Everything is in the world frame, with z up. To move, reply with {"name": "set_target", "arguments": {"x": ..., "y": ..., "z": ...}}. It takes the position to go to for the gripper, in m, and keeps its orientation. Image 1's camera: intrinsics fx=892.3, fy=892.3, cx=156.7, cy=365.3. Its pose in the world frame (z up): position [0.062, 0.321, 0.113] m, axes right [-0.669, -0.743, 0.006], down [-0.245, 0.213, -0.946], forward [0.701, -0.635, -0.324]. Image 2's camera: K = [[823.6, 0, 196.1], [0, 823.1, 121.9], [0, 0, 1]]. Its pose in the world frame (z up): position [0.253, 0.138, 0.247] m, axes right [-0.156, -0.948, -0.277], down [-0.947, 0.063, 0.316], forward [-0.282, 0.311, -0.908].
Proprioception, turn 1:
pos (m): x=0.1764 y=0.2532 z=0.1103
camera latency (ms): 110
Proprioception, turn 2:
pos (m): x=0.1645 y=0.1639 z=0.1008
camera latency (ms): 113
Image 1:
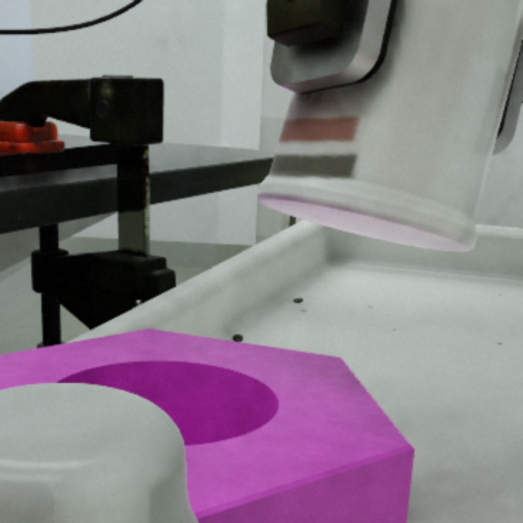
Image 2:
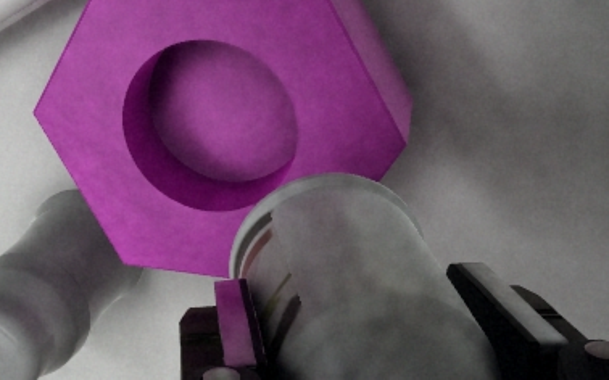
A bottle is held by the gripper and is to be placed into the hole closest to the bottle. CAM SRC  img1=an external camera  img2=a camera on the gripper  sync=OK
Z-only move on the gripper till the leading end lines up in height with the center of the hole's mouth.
{"name": "set_target", "arguments": {"x": 0.1645, "y": 0.1639, "z": 0.0660}}

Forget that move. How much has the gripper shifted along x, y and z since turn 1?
x=-0.0119 y=-0.0893 z=-0.0095
